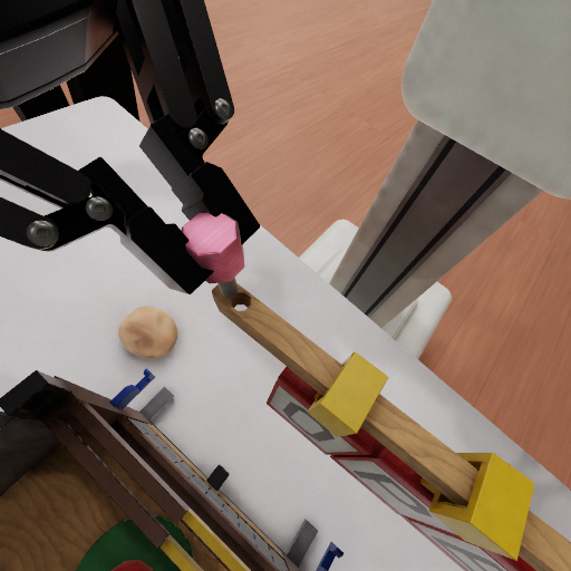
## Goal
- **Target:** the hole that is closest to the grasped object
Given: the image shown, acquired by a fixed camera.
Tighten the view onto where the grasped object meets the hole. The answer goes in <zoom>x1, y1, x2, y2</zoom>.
<zoom>190, 230, 310, 350</zoom>
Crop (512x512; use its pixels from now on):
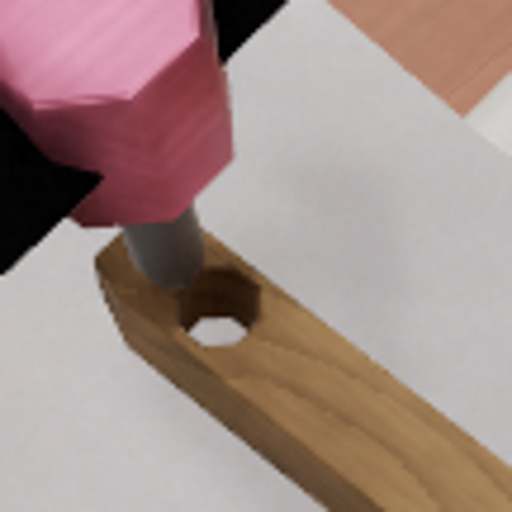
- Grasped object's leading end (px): (179, 278)
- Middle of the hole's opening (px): (218, 306)
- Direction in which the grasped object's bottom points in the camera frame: [0.01, 0.48, 0.88]
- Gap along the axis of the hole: 2.2 mm
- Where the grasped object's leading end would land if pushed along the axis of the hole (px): (180, 291)
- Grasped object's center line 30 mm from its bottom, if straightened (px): (171, 30)
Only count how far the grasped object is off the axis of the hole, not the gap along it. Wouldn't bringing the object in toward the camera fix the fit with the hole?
Yes
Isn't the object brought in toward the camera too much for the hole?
No
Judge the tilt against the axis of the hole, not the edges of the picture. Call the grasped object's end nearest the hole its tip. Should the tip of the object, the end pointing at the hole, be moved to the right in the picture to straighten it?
No
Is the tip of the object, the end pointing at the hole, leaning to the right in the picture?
Yes
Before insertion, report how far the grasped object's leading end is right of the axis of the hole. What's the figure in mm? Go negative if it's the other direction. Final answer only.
-2.9
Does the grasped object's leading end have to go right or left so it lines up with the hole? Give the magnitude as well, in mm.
Right, 2.9 mm
